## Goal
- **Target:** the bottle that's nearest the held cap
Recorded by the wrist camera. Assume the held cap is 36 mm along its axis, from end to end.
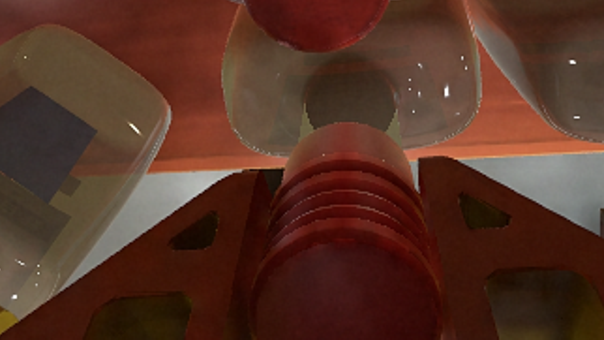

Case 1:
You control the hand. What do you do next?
Swing the held cap's rear end 2.1° farther from the camera, pivoting on its leading end. Then slide it straight on.
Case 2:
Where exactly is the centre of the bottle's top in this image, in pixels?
(349, 172)
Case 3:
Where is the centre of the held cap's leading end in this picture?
(347, 181)
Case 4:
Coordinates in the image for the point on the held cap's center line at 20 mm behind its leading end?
(346, 247)
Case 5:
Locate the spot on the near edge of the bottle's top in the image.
(350, 120)
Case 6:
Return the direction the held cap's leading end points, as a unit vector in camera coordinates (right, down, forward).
[0.05, -0.20, 0.98]
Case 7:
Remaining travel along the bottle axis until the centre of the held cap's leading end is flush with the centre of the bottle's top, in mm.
4 mm
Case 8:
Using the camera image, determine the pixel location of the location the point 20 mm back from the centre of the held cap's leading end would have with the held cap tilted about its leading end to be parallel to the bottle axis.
(346, 251)
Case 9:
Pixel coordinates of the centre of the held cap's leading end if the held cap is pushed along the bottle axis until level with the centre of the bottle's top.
(348, 171)
